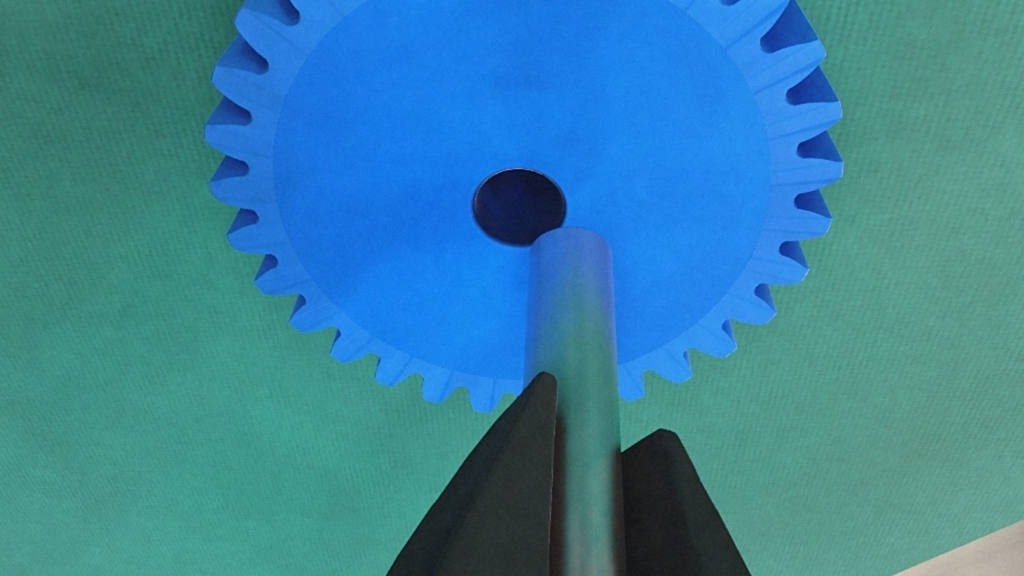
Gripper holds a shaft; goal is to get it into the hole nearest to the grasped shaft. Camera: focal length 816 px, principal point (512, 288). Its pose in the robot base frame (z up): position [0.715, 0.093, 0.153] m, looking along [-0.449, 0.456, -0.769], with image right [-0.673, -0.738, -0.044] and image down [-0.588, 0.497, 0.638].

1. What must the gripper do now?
Swing the shaft's rear end 9 degrees nearer to the camera, pivoting on its leading end. Move the shaft 7.9 mm to the left. Then guide it straight in.
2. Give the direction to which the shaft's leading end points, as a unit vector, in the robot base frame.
[0.12, -0.11, -0.99]
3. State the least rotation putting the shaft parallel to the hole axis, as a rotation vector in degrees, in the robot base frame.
[7, 7, 0]
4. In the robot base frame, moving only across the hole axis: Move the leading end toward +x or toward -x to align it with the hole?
+x
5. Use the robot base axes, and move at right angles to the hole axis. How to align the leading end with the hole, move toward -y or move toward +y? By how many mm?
+y, 5.9 mm
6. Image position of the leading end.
(570, 254)
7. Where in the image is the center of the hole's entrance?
(519, 209)
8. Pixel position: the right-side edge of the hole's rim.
(563, 210)
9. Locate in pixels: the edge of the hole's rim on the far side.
(519, 245)
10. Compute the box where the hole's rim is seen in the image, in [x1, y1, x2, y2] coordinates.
[475, 171, 563, 244]
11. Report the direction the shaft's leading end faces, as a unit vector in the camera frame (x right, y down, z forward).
[0.05, -0.76, 0.65]
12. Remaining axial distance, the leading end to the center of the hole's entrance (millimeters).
11.5 mm
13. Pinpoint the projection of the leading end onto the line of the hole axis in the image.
(516, 253)
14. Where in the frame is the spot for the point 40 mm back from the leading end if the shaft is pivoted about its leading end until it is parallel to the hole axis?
(574, 480)
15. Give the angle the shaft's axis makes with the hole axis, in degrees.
9 degrees
